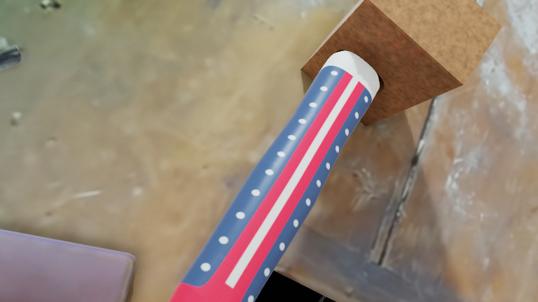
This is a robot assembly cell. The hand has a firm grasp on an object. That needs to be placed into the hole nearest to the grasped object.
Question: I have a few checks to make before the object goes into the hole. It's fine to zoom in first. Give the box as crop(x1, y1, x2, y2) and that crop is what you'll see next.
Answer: crop(200, 0, 500, 300)
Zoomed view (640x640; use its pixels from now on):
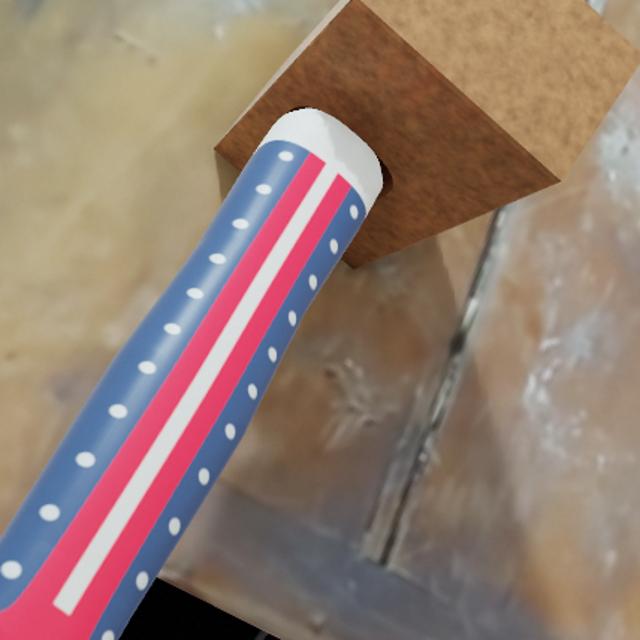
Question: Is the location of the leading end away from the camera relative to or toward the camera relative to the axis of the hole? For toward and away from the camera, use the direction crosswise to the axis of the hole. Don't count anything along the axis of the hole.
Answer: toward
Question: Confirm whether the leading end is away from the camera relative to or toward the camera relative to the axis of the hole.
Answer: toward
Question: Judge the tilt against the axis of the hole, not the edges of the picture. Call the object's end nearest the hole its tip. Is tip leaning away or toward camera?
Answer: away
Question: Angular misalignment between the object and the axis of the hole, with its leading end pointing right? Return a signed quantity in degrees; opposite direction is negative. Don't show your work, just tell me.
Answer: -4
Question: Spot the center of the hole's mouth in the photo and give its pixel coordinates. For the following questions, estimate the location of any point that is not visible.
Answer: [335, 154]
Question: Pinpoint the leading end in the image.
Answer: [333, 147]
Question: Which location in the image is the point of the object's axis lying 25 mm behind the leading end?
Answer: [291, 212]
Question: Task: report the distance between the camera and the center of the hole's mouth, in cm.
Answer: 24.7 cm
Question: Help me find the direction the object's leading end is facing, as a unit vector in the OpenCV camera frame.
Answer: [0.50, -0.71, 0.50]
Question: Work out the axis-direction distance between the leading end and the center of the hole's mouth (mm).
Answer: 9.8
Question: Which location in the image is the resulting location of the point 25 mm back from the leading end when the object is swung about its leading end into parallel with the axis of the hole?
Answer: [276, 220]
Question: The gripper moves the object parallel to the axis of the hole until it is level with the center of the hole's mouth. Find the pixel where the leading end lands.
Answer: [354, 120]
